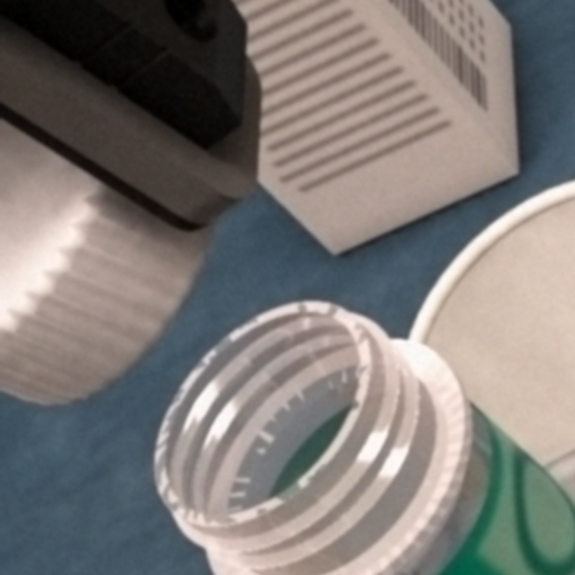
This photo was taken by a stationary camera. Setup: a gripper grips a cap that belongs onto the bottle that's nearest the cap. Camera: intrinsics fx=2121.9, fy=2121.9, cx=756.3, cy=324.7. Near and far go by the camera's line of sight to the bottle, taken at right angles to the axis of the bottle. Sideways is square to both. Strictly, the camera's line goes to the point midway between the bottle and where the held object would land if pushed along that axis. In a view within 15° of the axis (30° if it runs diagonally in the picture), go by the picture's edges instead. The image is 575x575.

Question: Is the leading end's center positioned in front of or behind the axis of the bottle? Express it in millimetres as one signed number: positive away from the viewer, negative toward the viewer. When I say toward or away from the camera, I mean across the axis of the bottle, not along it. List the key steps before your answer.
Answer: Leading end at (108, 240), bottle at (260, 410)
Gap along the axis ≈ 31.6 mm
Pushed straight on, it lands at (289, 397)
Its miss has a component of 12.3 px toward the viewer
Scale that way ≈ 5.45 px/mm
Offset = 12.3 / 5.45 = 2.3 mm
=> -2.3

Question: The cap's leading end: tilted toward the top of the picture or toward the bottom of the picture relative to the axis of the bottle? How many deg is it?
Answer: Up, 14 degrees

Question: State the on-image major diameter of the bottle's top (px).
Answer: 266 px

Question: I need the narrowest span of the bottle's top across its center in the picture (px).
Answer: 164 px

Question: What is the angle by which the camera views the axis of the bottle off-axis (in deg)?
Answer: 52 degrees

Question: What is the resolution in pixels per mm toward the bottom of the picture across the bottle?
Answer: 8.8

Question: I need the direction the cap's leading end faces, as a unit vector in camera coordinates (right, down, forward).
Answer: [0.59, 0.35, 0.72]

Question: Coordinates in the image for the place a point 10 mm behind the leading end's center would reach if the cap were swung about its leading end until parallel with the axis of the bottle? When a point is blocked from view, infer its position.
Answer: (43, 183)
